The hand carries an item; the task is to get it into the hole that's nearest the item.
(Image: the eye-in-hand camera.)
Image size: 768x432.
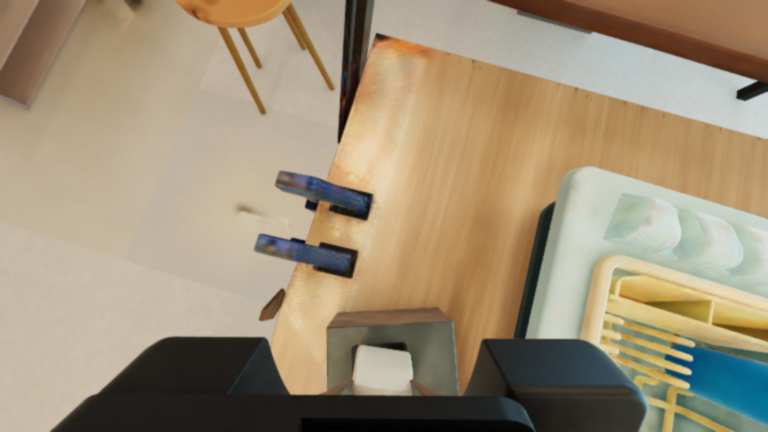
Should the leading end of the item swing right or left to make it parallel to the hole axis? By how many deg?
left, 1°
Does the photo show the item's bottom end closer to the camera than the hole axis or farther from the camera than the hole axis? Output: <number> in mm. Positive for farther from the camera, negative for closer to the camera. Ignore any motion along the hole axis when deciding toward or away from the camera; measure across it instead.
+0.8
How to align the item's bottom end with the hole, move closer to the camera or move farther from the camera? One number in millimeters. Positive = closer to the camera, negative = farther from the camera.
+0.8
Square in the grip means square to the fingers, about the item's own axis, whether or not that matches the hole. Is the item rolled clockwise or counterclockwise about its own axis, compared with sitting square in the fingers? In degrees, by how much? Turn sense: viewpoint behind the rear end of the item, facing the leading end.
clockwise, 8°
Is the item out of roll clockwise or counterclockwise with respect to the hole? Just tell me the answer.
clockwise
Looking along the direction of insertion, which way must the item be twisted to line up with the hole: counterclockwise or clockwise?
counterclockwise
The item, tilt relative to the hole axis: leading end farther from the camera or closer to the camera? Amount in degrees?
farther, 4°
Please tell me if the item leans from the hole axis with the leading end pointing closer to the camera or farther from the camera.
farther
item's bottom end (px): x=380, y=377
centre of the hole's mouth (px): x=380, y=373
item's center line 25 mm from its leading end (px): x=380, y=393
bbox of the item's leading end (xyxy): [348, 343, 411, 412]
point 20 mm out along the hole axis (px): x=380, y=387
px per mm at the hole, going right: 1.5
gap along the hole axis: 4.3 mm
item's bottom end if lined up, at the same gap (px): x=380, y=375
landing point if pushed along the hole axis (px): x=380, y=374
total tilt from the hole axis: 4°
